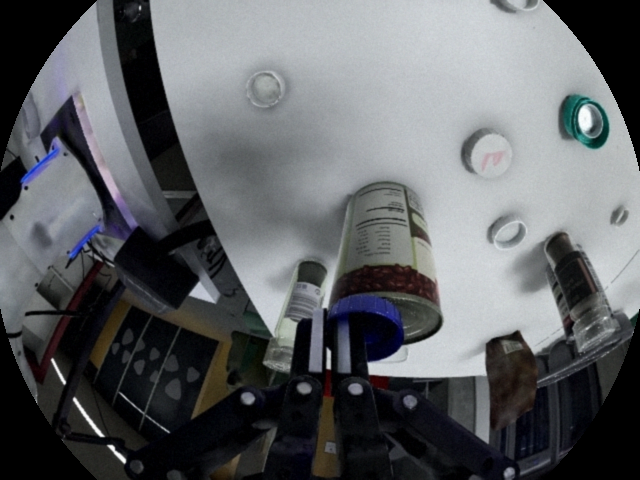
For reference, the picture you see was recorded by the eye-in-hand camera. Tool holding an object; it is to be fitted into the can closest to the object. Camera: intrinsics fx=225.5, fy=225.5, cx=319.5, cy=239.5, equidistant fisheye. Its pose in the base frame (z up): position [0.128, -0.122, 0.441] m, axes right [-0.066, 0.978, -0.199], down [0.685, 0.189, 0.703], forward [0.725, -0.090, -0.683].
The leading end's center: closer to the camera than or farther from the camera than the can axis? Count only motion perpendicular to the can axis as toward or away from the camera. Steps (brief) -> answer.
Leading end at (364, 322), can at (383, 327)
Gap along the axis ≈ 8.3 mm
Pushed straight in, it lands at (365, 308)
Its miss has a component of 18.4 px closer to the camera
Scale that way ≈ 0.74 px/mm
Offset = 18.4 / 0.74 = 24.9 mm
So: closer
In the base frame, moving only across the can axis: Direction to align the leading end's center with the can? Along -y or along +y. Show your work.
Move right ≈ 11.1 mm, along [-0.24, 0.97, 0.00]
Move farther from the camera ≈ 24.9 mm, along [0.97, 0.24, 0.00]
y: 11.1 × 0.97 + 24.9 × 0.24 = 16.7 mm
So: +y
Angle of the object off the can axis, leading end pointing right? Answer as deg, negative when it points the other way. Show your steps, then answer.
Leading end at (364, 322)
10 mm back along its center line: (362, 336)
If it were straight, that would be at (361, 340)
The difference has a component of 0.5 px right
At about 2.05 px/mm, that's 0.5 / 2.05 = 0.2 mm
Its tail end leans asin(0.2 / 10) = 1° that way, so its leading end points left
So: -1
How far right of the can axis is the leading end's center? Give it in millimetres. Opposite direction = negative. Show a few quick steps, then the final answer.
Leading end at (364, 322), can at (383, 327)
Gap along the axis ≈ 8.3 mm
Pushed straight in, it lands at (365, 308)
Its miss has a component of 19.2 px left
Scale that way ≈ 1.73 px/mm
Offset = 19.2 / 1.73 = 11.1 mm
So: -11.1
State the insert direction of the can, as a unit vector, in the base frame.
[0.00, 0.00, -1.00]
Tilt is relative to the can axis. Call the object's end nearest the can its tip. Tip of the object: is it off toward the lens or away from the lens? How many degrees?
Away from the lens, 19°
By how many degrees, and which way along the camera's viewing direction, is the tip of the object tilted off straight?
19° away from the camera
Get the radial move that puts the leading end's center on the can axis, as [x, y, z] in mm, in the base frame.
[21.5, 16.7, 0.0]
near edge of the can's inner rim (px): (388, 298)
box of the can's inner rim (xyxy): [325, 298, 441, 346]
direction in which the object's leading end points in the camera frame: [0.22, -0.43, 0.87]
